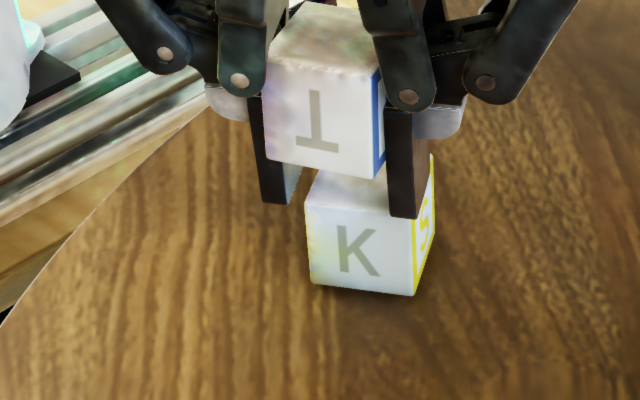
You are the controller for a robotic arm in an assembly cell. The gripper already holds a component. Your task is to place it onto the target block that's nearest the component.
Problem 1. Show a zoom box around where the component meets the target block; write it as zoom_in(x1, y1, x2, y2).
zoom_in(160, 0, 520, 360)
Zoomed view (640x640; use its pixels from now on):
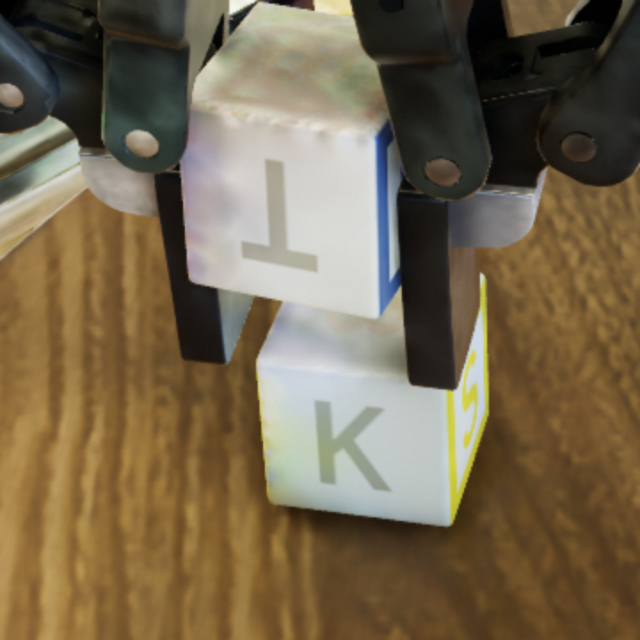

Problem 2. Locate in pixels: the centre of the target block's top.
(372, 314)

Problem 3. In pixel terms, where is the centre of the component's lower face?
(320, 247)

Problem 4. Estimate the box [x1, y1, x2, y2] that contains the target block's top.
[253, 250, 487, 382]

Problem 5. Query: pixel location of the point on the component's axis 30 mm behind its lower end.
(313, 70)

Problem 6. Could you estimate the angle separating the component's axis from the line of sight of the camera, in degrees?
55°

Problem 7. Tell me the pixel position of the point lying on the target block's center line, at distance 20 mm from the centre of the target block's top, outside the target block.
(367, 204)

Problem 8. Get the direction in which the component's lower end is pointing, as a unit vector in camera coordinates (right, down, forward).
[0.04, 0.80, 0.60]

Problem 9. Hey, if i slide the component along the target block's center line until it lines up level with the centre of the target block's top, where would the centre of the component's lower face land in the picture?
(326, 351)

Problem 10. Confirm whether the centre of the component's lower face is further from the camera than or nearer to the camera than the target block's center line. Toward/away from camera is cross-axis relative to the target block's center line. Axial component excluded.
Nearer

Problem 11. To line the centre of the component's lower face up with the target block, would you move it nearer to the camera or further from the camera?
Further

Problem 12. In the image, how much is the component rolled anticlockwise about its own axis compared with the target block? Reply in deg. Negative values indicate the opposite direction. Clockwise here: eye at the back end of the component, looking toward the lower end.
-8

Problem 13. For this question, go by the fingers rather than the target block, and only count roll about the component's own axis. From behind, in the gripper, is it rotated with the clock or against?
with

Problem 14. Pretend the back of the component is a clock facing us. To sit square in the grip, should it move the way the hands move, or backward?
It should move backward, 9°.

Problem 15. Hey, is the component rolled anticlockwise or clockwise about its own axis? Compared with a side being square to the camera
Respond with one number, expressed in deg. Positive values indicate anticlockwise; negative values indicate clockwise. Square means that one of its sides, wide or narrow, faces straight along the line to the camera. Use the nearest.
-23

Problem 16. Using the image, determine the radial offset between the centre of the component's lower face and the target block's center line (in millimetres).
11.5 mm
